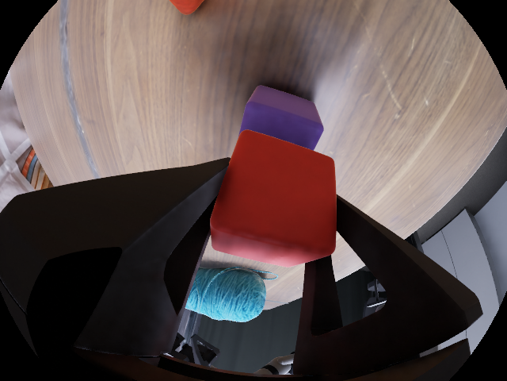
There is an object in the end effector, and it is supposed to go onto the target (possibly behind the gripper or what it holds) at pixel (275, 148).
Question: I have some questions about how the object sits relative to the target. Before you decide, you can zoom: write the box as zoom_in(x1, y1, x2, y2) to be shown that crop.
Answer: zoom_in(150, 90, 400, 340)
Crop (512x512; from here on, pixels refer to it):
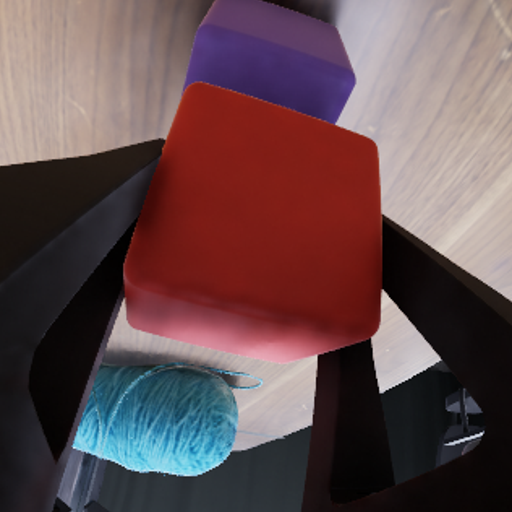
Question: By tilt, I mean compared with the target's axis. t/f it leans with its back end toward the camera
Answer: false
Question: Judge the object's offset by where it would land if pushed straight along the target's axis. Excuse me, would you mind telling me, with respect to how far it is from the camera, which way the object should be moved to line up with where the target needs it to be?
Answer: Nearer the camera
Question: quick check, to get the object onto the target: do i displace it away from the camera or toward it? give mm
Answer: toward the camera, 3 mm
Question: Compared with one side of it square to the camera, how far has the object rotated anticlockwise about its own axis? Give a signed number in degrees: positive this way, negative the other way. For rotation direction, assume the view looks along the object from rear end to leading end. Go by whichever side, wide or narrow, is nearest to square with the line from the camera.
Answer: -12
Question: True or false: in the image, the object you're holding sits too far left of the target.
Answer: False
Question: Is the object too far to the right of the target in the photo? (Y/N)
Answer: Y
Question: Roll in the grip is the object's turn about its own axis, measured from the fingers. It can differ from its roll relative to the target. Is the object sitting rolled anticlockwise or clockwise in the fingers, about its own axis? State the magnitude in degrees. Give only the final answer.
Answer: 0°
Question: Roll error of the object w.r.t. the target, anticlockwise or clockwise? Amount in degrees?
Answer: 1° clockwise
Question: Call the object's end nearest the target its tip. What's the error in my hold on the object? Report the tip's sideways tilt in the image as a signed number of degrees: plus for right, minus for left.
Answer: 3°
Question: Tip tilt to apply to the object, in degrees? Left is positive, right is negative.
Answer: +3°
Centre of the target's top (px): (256, 119)
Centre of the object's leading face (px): (260, 161)
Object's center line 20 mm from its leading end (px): (247, 236)
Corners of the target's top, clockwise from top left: (198, 27), (359, 80), (299, 193), (169, 155)
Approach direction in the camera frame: [0.16, -0.70, 0.69]
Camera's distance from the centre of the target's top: 10.2 cm
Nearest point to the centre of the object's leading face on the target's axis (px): (252, 151)
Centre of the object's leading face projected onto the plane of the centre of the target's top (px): (263, 129)
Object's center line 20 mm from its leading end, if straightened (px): (254, 224)
